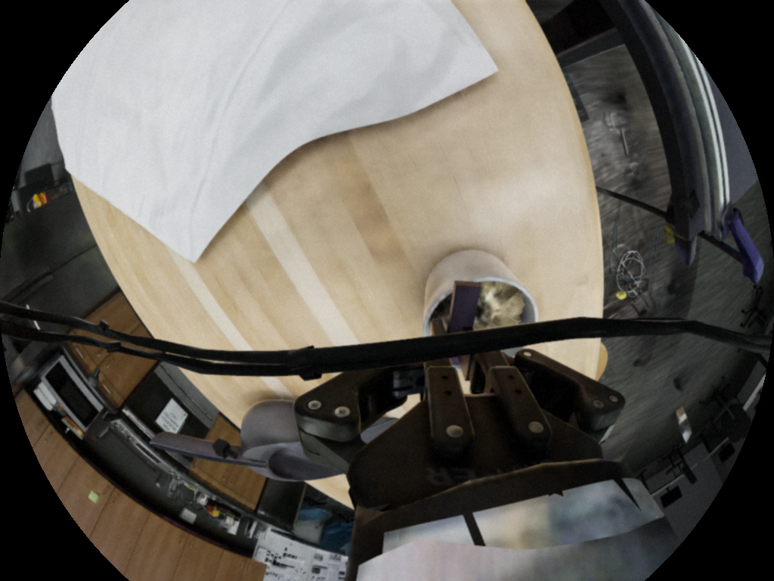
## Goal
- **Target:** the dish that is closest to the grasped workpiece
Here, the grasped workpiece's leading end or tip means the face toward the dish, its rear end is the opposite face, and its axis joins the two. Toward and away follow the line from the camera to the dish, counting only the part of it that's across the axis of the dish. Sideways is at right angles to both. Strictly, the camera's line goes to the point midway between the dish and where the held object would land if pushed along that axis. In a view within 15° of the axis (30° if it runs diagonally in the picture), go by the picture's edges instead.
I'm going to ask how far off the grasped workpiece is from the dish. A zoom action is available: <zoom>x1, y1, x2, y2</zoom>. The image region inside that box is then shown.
<zoom>310, 140, 580, 410</zoom>
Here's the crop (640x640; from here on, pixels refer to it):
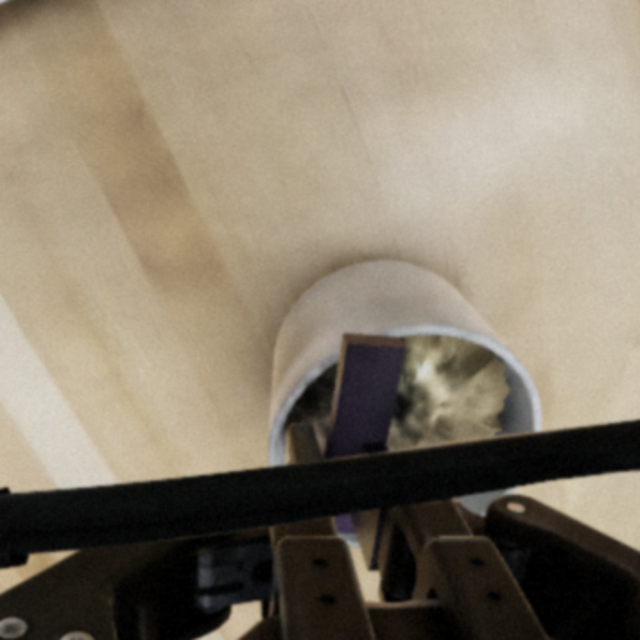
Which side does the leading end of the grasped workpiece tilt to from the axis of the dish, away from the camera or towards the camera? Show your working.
Leading end at (354, 433)
10 mm back along its center line: (360, 452)
If it were straight, that would be at (359, 457)
The difference has a component of 4.1 px towards the camera
At about 3.17 px/mm, that's 4.1 / 3.17 = 1.3 mm
Its rear end leans asin(1.3 / 10) = 7° that way, so its leading end points away from the camera
Answer: Away
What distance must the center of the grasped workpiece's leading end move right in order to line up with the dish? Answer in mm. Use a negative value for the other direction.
13.1
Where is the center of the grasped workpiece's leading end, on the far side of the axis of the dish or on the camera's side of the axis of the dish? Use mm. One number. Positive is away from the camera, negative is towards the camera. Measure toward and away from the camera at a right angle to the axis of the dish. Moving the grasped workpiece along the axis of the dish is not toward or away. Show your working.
Leading end at (354, 433), dish at (410, 453)
Gap along the axis ≈ 12.7 mm
Pushed straight in, it lands at (347, 405)
Its miss has a component of 64.5 px towards the camera
Scale that way ≈ 2.8 px/mm
Offset = 64.5 / 2.8 = 23.0 mm
Answer: -23.0
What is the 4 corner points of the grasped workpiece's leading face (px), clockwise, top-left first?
(342, 332), (399, 336), (362, 519), (312, 516)
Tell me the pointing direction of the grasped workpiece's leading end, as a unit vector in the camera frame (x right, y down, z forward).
[0.09, -0.37, 0.93]
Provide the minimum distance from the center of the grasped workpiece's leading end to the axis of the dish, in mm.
26.5
